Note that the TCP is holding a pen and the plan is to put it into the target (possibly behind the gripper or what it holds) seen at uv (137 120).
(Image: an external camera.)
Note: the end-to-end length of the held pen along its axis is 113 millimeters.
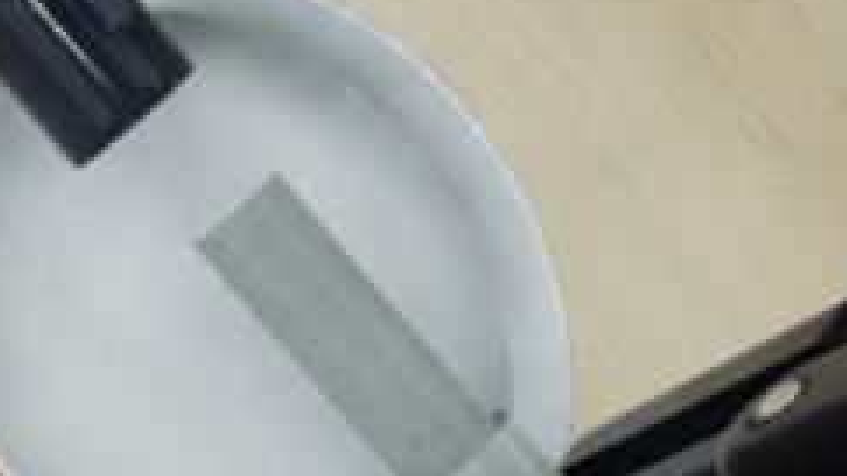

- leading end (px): (232, 207)
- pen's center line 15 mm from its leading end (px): (356, 349)
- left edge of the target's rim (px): (86, 164)
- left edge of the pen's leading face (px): (189, 244)
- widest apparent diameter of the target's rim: 134 px
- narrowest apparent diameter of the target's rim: 4 px
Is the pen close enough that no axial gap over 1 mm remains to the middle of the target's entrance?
no
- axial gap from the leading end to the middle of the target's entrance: 10.1 mm
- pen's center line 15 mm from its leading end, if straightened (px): (355, 350)
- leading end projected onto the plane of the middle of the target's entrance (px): (148, 109)
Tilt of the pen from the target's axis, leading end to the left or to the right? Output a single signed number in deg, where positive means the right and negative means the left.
0
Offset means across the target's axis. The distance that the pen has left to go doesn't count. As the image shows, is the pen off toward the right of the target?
Yes
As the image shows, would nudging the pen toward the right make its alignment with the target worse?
Yes
